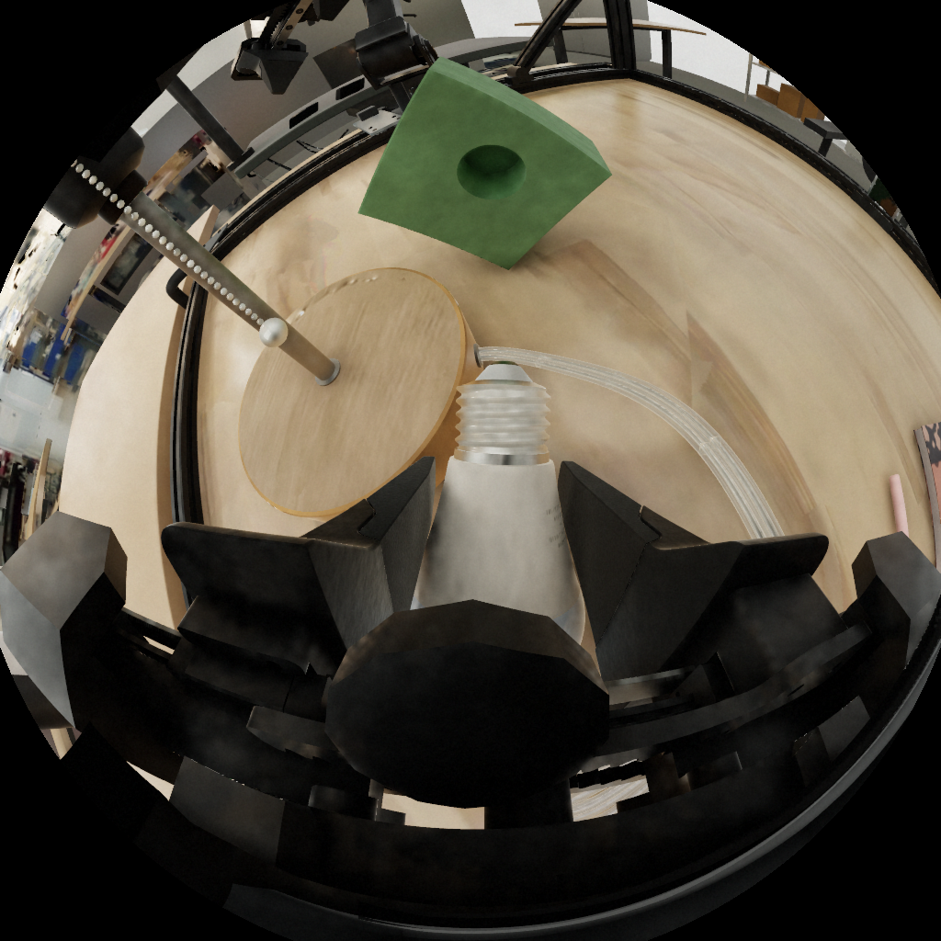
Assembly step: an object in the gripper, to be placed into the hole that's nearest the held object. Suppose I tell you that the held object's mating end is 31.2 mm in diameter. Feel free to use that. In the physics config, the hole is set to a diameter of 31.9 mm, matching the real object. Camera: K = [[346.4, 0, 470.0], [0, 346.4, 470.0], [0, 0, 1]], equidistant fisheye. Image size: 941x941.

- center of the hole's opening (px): (491, 173)
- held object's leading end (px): (504, 361)
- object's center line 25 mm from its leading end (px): (501, 450)
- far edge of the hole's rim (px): (492, 199)
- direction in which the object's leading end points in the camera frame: [0.03, -0.99, -0.16]
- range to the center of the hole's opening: 18.0 cm
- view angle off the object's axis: 81°
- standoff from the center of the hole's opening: 10.8 cm
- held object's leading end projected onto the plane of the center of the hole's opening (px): (498, 177)

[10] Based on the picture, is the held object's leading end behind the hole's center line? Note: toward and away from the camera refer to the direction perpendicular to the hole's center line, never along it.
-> yes

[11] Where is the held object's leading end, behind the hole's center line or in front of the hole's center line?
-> behind

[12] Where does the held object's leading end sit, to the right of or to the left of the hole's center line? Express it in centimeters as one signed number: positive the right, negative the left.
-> 0.3

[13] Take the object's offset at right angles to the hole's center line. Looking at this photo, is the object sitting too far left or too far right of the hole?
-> It's sitting too far right.

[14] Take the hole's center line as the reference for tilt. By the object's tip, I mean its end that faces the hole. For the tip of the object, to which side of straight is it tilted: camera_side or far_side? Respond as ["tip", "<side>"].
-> ["tip", "camera_side"]

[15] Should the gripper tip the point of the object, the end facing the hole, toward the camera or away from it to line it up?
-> Away from it

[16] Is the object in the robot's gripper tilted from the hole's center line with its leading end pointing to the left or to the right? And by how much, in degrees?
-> 1° right
